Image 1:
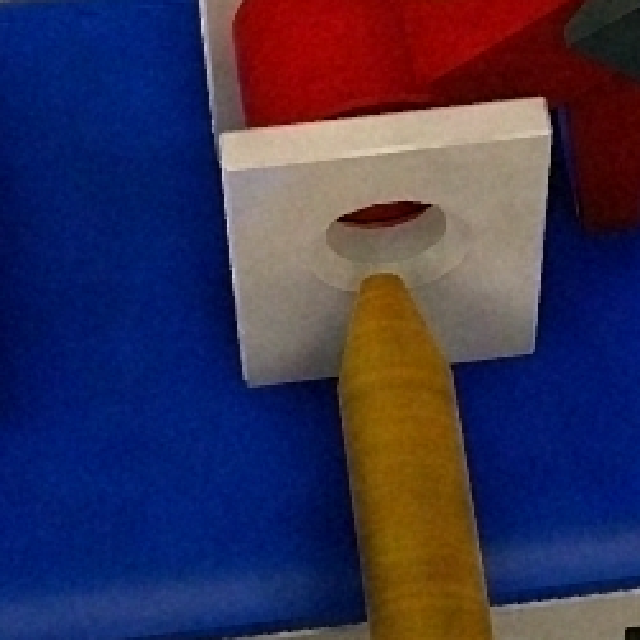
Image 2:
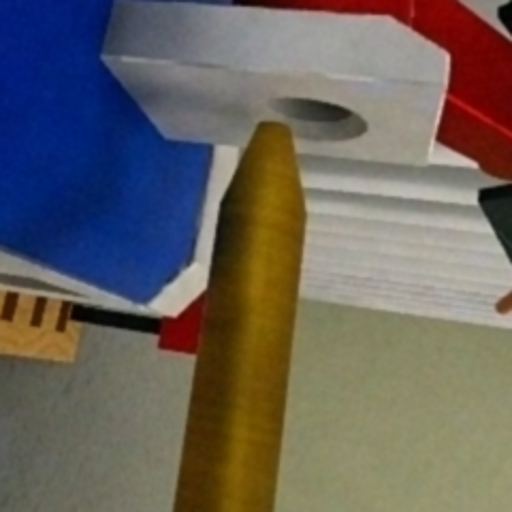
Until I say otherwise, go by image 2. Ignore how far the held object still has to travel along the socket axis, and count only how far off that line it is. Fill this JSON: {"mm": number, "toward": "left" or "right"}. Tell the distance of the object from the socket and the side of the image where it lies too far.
{"mm": 3.0, "toward": "left"}

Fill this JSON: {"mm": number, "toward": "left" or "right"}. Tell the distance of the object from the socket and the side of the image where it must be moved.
{"mm": 3.0, "toward": "right"}

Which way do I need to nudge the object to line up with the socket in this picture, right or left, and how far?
Right, 3.0 mm

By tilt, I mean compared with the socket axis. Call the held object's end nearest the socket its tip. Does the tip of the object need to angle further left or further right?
Further right
